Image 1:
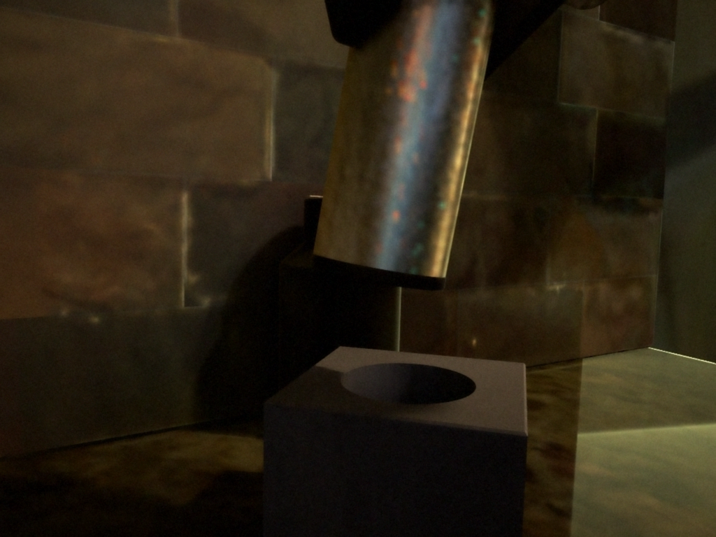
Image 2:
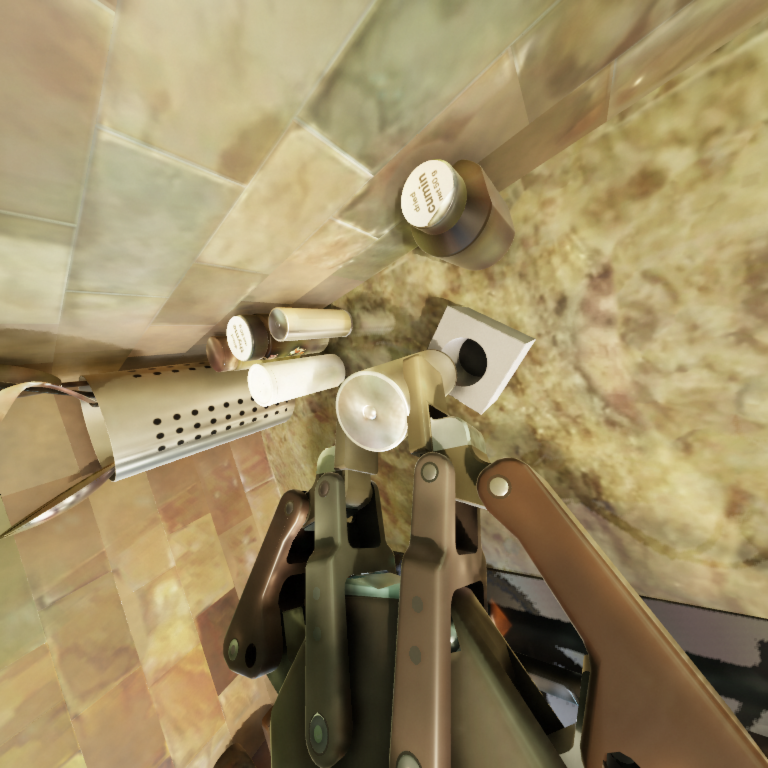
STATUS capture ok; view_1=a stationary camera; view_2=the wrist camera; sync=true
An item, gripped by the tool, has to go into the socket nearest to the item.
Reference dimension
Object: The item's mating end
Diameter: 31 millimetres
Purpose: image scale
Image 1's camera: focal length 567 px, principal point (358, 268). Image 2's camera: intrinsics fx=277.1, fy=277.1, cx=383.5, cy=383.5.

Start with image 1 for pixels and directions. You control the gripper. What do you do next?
Tilt the item's tail end 9 degrees to the left and 2 degrees nearer to the camera, pivoting on its leading end. Move the item 8.0 mm to the right and 6.7 mm further from the camera. Then guide it straight in.
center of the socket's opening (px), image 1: (407, 381)
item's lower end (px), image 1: (376, 277)
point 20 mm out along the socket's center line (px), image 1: (410, 300)
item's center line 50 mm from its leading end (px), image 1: (416, 56)
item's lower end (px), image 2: (431, 374)
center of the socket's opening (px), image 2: (461, 362)
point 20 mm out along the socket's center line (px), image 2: (450, 366)
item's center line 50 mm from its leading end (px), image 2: (400, 393)
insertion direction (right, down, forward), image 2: [0.57, -0.19, 0.80]
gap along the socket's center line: 26.1 mm
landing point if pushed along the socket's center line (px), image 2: (448, 368)
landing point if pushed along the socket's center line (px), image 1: (373, 388)
